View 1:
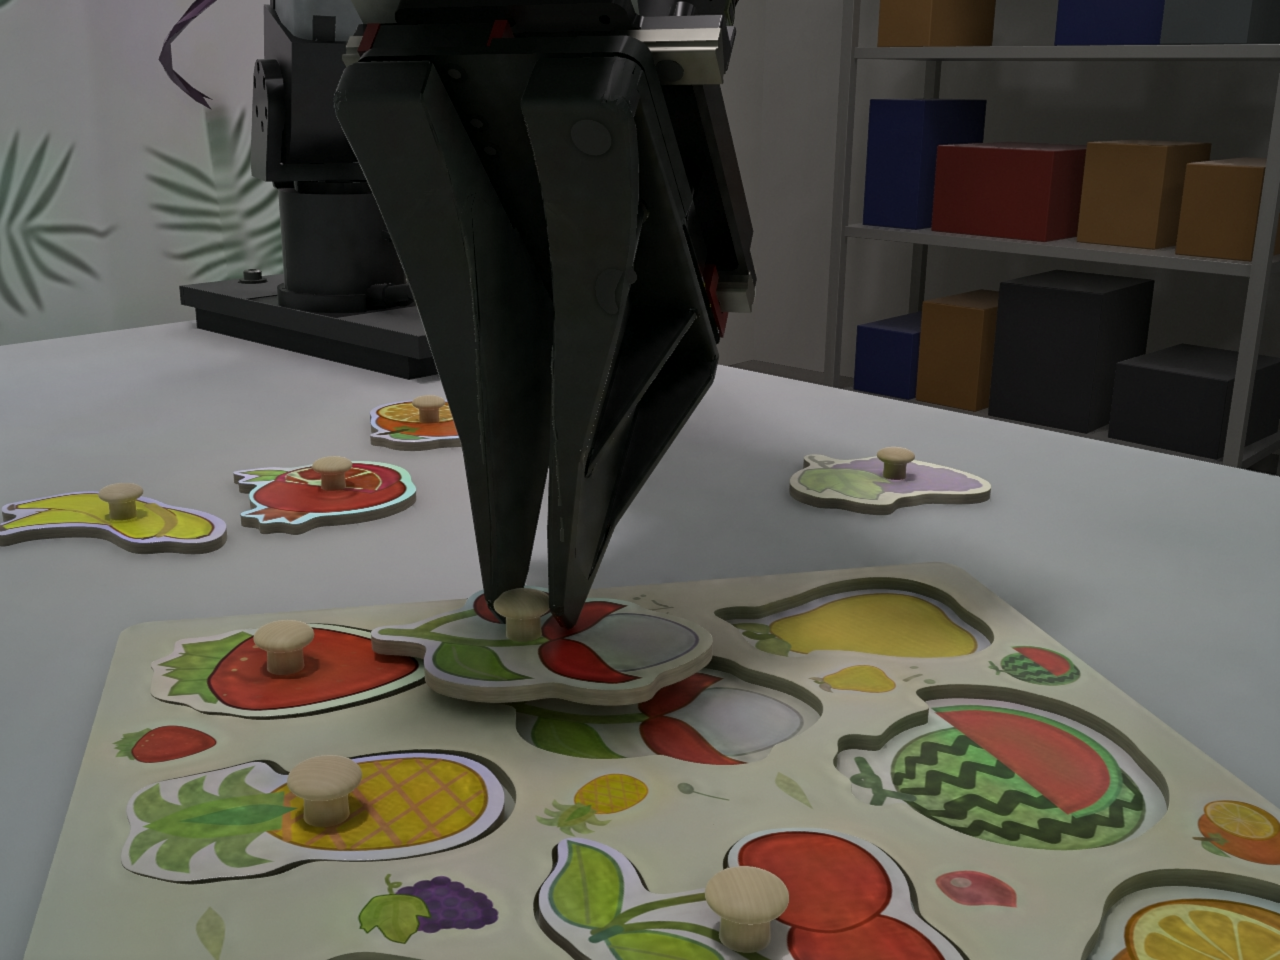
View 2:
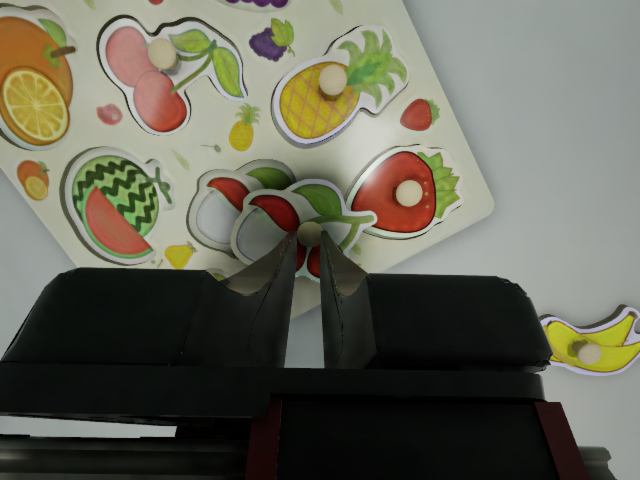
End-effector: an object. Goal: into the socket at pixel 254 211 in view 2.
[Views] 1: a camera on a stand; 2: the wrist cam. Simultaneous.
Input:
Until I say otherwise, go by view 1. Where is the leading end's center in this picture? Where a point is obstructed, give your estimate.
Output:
(542, 652)

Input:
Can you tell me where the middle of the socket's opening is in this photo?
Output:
(642, 701)

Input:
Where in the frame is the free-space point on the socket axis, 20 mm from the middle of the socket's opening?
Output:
(643, 616)

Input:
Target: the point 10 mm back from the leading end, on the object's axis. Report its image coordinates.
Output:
(541, 611)

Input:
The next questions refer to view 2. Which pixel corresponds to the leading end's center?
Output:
(302, 229)

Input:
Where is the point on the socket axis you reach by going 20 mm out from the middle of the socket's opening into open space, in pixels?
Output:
(244, 216)

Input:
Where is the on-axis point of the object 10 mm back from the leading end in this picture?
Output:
(301, 233)

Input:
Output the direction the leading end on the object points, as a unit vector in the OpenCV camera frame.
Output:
[0.00, -0.21, 0.98]

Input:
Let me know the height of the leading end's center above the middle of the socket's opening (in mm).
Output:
4.3 mm

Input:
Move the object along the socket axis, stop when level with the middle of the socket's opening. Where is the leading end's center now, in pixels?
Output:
(303, 228)

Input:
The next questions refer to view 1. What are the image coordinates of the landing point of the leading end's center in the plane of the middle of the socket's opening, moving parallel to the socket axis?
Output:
(542, 669)

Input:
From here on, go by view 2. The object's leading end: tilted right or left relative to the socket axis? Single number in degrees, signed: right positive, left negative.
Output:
-1

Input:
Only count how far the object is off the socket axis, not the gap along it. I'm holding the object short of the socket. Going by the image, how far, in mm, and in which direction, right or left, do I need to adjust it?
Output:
26.4 mm, left

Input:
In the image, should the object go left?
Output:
Yes

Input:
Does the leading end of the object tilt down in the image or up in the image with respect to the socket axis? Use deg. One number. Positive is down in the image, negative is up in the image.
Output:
1

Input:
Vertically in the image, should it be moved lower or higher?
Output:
Higher

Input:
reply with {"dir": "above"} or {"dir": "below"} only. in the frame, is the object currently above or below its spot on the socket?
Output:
{"dir": "below"}
